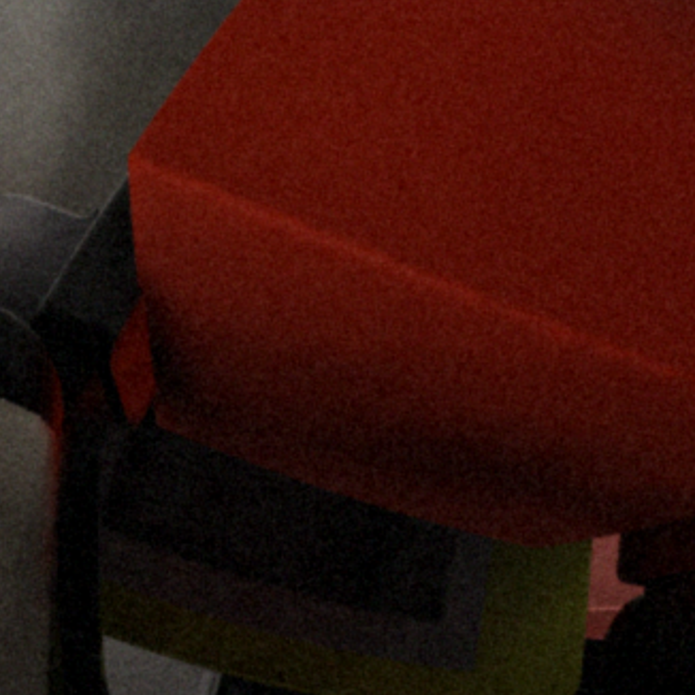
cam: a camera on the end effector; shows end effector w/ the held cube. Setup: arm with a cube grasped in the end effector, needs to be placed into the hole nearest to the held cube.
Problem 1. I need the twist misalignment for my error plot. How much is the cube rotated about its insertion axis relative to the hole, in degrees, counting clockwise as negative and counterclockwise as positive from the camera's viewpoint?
-2°
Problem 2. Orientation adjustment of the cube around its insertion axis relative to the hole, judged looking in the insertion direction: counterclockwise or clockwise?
counterclockwise
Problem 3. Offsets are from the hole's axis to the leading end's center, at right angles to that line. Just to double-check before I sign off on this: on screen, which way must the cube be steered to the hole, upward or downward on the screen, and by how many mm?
Downward, 10.1 mm
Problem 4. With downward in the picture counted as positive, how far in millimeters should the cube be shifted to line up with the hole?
+10.1 mm
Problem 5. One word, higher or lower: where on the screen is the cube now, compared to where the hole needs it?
higher
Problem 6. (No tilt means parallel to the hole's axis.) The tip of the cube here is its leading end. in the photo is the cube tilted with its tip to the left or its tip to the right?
right
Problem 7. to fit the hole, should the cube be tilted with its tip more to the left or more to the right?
left
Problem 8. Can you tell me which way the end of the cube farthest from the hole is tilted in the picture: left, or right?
Left
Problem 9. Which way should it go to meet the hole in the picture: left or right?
Left
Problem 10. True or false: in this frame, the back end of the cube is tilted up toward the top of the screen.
False
